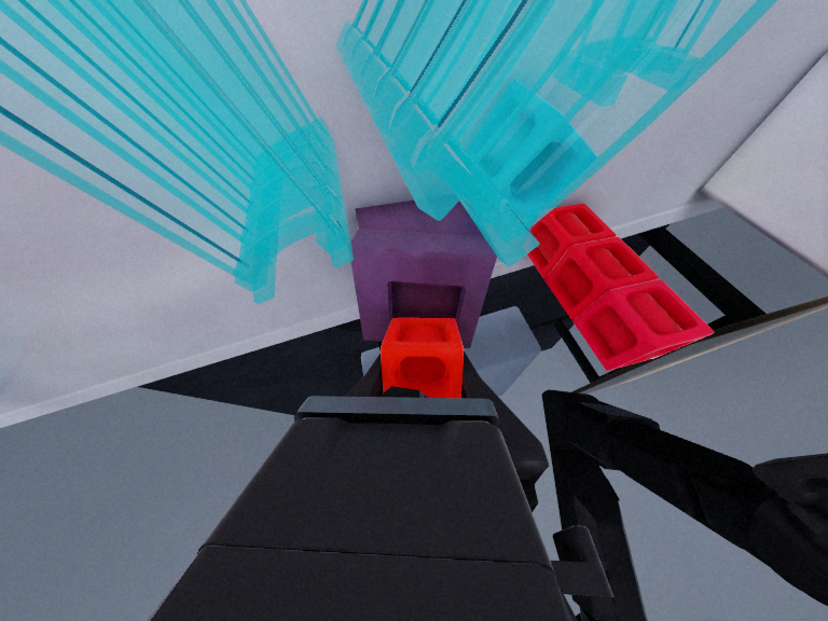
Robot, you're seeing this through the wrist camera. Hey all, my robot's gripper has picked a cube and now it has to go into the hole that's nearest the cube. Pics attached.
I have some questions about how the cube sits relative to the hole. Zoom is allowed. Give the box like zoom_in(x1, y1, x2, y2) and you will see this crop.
zoom_in(330, 250, 560, 480)
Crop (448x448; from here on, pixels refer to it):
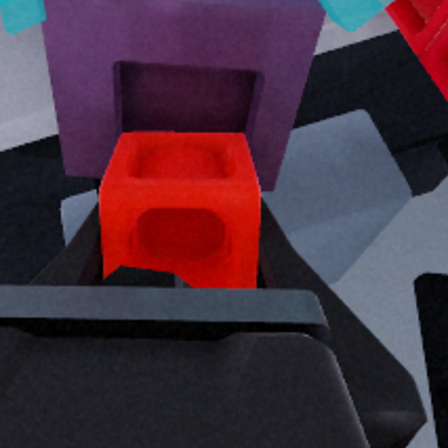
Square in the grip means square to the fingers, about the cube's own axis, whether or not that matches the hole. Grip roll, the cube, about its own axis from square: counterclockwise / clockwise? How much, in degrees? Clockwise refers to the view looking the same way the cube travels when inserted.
Clockwise, 1 degree
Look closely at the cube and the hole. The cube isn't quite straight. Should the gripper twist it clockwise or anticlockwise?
clockwise
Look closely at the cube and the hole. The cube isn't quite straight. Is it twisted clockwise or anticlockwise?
anticlockwise
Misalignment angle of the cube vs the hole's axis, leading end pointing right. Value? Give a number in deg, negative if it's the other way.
0
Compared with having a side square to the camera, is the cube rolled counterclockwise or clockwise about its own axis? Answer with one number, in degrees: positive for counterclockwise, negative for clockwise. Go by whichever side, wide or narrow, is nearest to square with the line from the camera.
3
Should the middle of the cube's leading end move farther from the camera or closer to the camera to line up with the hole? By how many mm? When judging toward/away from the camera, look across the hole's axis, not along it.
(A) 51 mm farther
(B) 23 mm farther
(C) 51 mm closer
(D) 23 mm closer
D
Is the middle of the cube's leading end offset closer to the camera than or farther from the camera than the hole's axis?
Farther
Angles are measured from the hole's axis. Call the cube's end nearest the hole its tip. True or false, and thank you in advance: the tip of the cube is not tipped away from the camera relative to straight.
False
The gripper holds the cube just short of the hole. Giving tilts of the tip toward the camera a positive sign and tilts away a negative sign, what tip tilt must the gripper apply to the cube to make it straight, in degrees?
+23°
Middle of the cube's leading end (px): [182, 186]
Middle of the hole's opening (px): [184, 122]
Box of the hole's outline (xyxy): [112, 60, 266, 174]
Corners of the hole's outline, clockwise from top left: [112, 60], [266, 71], [243, 174], [117, 164]
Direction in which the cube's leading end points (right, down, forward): [0.06, -0.33, 0.94]
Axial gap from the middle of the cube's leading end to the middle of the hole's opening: 10 mm
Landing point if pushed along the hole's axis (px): [183, 167]
